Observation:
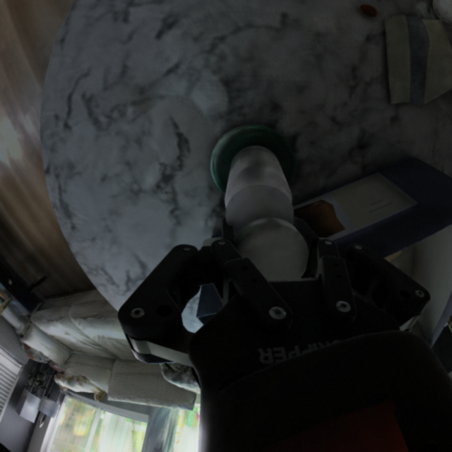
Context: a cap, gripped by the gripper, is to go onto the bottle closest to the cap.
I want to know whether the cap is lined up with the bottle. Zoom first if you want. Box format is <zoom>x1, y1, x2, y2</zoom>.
<zoom>190, 150, 370, 330</zoom>
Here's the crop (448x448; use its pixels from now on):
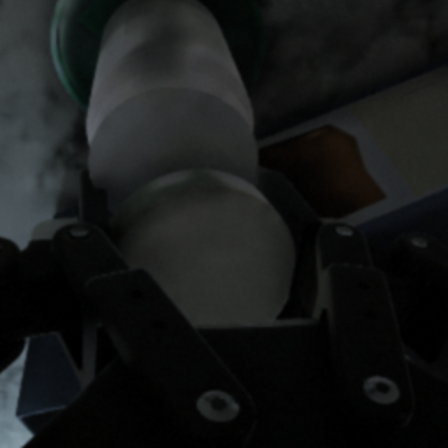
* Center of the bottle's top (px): (173, 166)
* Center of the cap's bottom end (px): (192, 257)
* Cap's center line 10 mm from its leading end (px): (200, 275)
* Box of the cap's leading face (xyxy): [100, 169, 280, 333]
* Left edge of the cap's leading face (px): (100, 271)
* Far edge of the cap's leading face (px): (200, 331)
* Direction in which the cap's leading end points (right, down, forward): [-0.03, -0.35, 0.93]
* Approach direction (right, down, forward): [0.08, -0.56, 0.83]
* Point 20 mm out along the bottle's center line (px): (177, 213)
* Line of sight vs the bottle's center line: 31.7°
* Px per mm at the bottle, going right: 3.9
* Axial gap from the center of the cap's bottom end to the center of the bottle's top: 8.1 mm
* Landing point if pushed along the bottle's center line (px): (191, 237)
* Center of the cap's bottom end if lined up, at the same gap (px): (175, 183)
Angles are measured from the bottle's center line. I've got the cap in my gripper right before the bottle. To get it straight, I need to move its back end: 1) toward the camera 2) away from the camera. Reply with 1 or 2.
2
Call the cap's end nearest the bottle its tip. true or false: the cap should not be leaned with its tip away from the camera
true
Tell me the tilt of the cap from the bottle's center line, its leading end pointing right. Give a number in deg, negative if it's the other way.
-8.3
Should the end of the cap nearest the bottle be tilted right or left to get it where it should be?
right
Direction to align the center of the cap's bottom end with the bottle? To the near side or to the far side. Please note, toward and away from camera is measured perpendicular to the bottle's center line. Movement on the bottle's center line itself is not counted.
Near side
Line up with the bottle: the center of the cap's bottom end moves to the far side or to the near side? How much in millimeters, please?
23.8 mm to the near side
